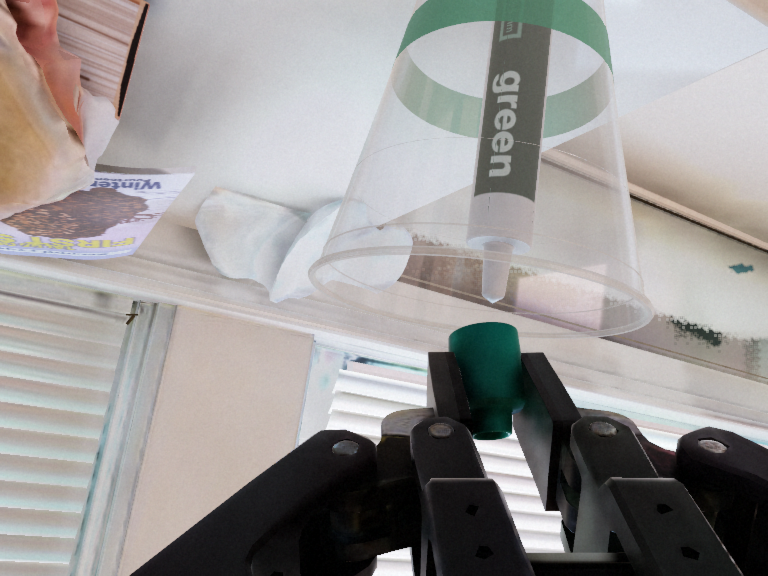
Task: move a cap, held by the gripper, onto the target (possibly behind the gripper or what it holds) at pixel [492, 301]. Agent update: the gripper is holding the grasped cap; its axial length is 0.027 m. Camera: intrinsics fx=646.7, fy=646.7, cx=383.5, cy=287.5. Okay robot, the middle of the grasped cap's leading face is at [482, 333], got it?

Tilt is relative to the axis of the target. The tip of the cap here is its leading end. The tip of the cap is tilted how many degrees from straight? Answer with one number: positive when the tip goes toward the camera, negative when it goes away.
-13°
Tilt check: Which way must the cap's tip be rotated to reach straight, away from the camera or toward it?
The tip must be rotated 13° toward the camera.
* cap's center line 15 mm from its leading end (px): [486, 388]
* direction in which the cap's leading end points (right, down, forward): [-0.01, -0.89, 0.45]
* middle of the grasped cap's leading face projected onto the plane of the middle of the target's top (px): [486, 300]
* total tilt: 17 degrees
